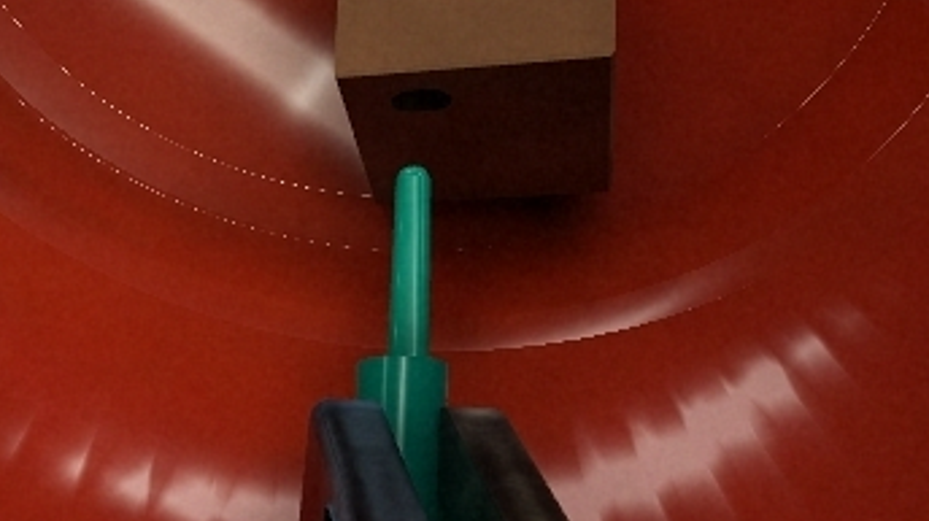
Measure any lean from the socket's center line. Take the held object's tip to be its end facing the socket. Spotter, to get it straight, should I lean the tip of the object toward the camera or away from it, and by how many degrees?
Away from the camera, 5.5°
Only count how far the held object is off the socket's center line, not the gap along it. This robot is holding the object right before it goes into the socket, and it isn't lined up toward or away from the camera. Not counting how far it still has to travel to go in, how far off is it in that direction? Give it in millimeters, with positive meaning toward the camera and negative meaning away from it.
+2 mm
